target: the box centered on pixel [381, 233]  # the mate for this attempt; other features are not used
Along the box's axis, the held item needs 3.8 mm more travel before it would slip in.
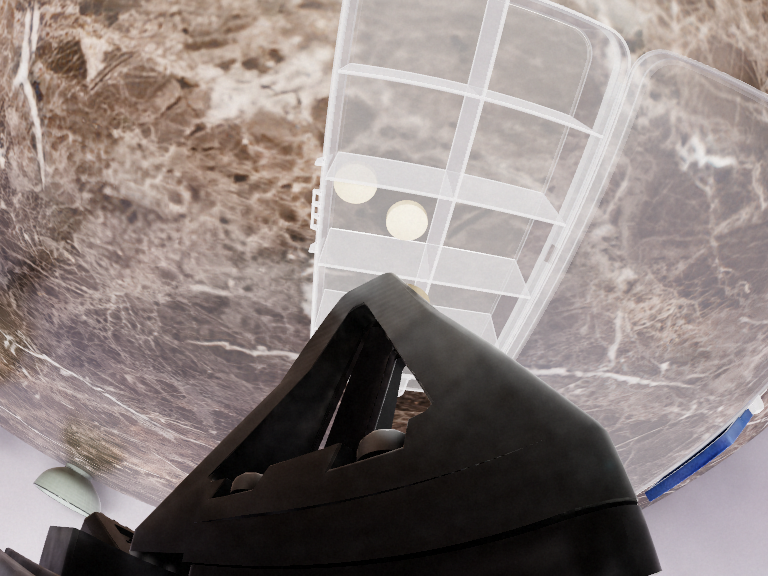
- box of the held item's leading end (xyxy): [386, 279, 430, 310]
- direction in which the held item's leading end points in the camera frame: [0.24, -0.69, 0.68]
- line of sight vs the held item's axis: 47°
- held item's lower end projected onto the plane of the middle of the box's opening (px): x=408, y=286

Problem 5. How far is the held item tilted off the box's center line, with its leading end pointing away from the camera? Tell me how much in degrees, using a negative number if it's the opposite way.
-6

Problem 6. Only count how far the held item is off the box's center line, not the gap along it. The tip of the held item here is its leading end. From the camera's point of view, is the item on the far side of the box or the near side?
The far side

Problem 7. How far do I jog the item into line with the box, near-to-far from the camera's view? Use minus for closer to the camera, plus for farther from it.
-16.6 mm

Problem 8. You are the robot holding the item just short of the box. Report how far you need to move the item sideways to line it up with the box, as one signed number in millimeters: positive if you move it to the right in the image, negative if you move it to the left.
-7.4 mm

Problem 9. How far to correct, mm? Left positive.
7.4 mm

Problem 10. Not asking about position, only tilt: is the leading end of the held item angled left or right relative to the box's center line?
right

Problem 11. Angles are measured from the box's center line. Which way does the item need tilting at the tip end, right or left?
Left
